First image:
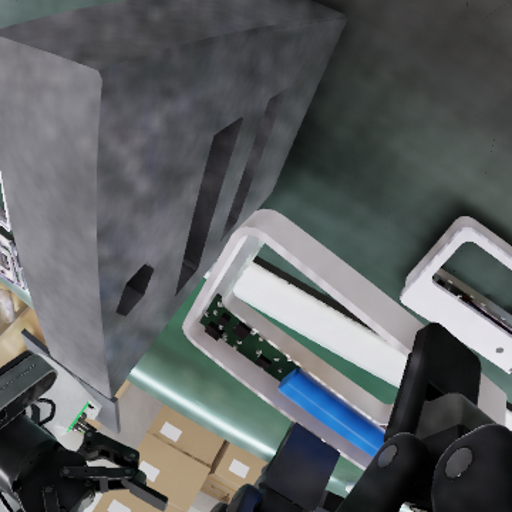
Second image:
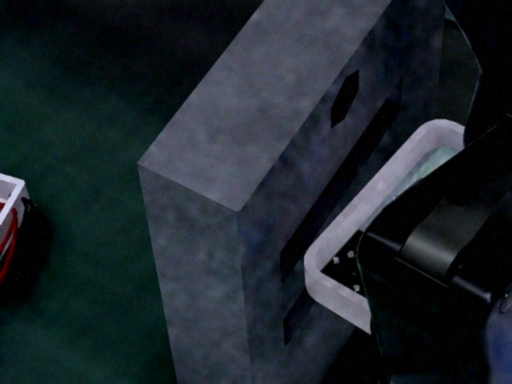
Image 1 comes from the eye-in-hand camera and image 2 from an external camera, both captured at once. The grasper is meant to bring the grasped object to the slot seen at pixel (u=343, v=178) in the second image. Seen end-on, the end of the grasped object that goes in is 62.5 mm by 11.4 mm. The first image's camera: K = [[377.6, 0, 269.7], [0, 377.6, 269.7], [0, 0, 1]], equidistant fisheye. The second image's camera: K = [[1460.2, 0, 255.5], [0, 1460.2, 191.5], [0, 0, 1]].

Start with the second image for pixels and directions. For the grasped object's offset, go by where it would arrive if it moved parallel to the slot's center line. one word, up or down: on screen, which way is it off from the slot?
down
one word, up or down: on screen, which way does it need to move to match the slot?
up
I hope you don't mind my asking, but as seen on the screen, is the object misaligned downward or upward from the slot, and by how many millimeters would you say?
Downward, 2 mm
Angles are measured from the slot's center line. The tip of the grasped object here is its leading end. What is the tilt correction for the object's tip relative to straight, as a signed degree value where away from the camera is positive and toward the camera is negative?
-7°
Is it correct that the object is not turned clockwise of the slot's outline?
No
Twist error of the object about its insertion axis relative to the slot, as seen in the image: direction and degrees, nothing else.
clockwise 2°
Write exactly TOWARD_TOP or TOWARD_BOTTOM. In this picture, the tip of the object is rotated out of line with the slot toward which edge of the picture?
TOWARD_TOP
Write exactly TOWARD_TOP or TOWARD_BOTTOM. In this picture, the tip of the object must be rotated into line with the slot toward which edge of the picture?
TOWARD_BOTTOM
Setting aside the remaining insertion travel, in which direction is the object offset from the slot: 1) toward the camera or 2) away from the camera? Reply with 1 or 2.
1
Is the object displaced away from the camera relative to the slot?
No
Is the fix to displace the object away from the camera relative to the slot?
Yes
